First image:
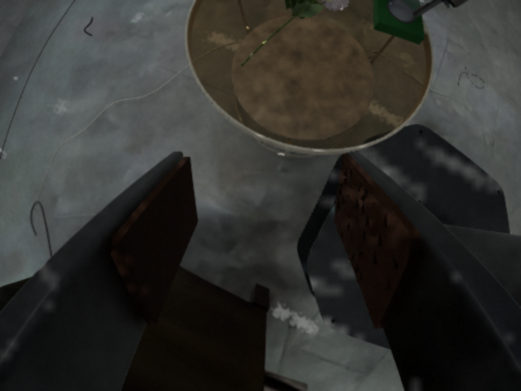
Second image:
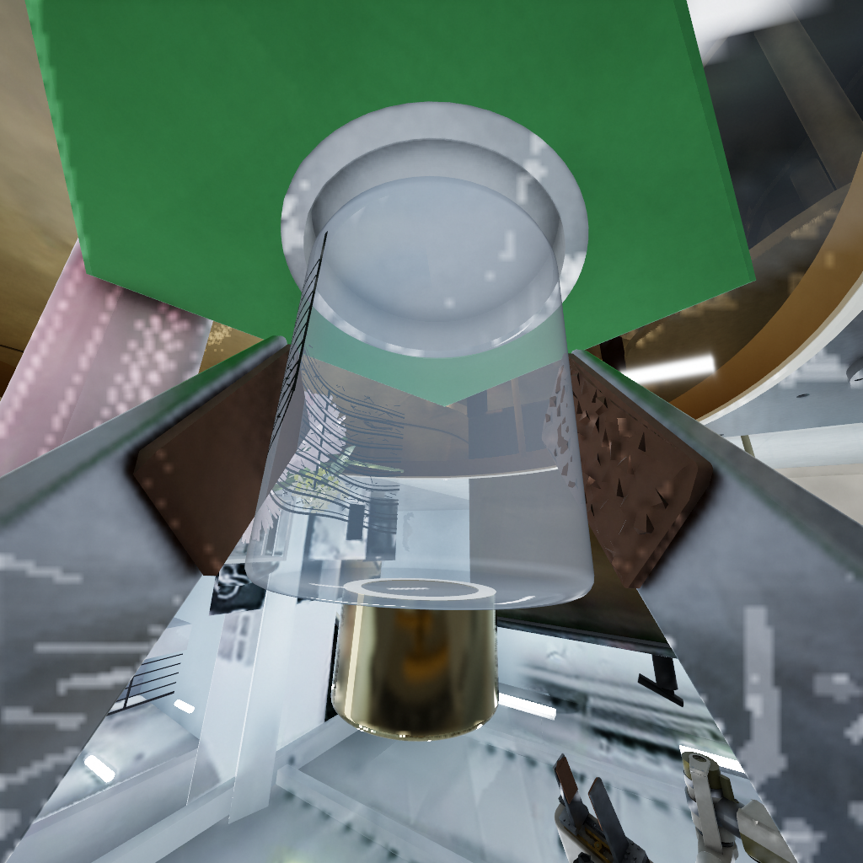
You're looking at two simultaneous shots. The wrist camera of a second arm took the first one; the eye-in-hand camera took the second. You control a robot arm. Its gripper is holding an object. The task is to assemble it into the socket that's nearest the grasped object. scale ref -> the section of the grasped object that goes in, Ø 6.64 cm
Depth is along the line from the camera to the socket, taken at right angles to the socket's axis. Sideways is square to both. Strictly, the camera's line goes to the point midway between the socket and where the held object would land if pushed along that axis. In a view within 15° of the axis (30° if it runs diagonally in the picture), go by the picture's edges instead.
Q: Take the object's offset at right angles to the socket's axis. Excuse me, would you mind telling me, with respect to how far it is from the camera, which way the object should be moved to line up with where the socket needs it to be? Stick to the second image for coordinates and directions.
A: Nearer the camera

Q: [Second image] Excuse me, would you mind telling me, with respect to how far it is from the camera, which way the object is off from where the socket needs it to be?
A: Too far from the camera

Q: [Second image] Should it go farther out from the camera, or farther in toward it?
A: Farther in toward the camera, 3.8 mm.
